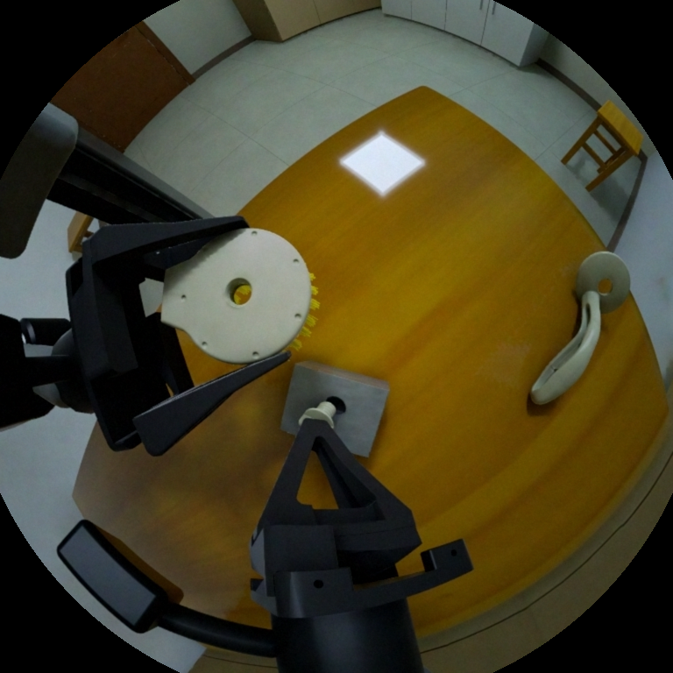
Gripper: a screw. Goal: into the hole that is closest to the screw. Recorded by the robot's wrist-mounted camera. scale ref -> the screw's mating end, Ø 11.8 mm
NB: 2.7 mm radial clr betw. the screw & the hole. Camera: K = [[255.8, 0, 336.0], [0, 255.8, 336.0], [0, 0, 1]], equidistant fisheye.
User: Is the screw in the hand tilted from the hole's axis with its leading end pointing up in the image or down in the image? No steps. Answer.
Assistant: Up
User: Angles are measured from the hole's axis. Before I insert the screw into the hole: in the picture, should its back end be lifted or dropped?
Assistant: Lifted
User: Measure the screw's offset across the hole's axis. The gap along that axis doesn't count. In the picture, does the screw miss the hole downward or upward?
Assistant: It misses upward in the picture.
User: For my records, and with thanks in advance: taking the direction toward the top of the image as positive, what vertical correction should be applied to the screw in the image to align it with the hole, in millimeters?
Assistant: -1.8 mm
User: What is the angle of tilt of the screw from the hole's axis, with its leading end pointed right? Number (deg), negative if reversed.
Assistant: 12
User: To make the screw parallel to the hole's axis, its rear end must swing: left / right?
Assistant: Right
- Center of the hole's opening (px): (333, 408)
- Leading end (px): (328, 407)
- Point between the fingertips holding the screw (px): (313, 423)
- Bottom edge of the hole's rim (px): (333, 420)
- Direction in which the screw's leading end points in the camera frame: [0.38, -0.35, 0.86]
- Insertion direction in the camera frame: [0.18, 0.02, 0.98]
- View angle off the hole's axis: 18 deg
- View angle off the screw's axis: 44 deg
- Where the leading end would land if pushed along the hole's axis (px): (330, 405)
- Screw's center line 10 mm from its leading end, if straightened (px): (324, 411)
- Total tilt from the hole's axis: 26 deg
